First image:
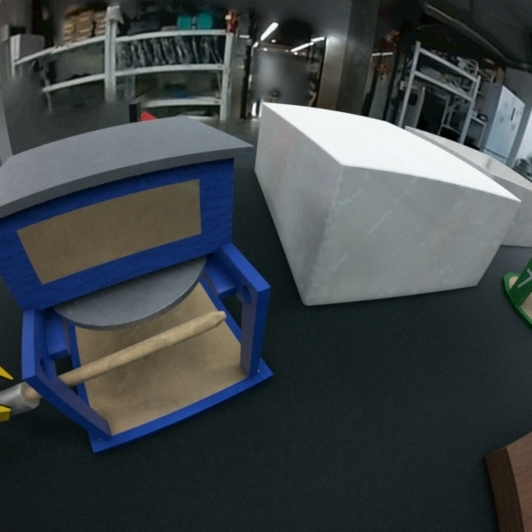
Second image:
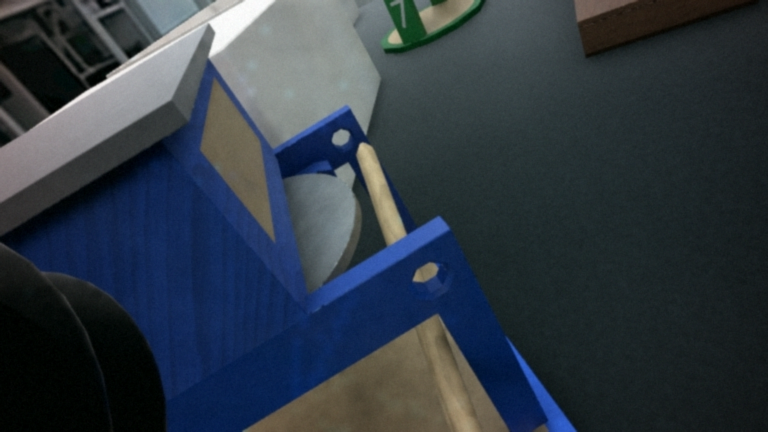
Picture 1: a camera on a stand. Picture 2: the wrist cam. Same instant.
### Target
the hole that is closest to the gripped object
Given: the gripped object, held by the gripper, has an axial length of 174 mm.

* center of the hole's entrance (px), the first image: (245, 293)
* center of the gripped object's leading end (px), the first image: (225, 314)
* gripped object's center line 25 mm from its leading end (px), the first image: (181, 333)
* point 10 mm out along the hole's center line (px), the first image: (229, 300)
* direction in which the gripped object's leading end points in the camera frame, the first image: [0.90, -0.40, 0.19]
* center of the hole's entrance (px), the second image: (342, 139)
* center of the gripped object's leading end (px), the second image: (362, 145)
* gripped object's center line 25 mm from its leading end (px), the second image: (375, 180)
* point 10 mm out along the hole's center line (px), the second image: (346, 146)
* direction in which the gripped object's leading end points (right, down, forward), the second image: [-0.25, -0.69, 0.68]
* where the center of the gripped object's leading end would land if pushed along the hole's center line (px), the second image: (355, 134)
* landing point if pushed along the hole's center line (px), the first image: (252, 302)
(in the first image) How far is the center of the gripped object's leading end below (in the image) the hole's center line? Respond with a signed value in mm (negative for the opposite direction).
5.8
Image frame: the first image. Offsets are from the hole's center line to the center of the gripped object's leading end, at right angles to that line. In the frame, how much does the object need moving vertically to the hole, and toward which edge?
5.8 mm, toward the top edge
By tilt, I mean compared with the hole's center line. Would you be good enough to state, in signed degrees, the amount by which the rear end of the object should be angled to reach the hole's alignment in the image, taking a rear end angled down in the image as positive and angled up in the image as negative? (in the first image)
-2°
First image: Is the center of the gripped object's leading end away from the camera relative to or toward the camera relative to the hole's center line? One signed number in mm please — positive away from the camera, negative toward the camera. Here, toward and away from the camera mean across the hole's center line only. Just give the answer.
-3.1
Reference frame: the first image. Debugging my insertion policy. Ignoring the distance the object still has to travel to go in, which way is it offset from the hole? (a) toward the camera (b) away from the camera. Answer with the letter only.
a
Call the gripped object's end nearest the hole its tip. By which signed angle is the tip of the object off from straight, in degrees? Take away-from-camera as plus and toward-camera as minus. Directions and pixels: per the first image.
-17°
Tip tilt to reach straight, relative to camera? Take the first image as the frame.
17° away from the camera.
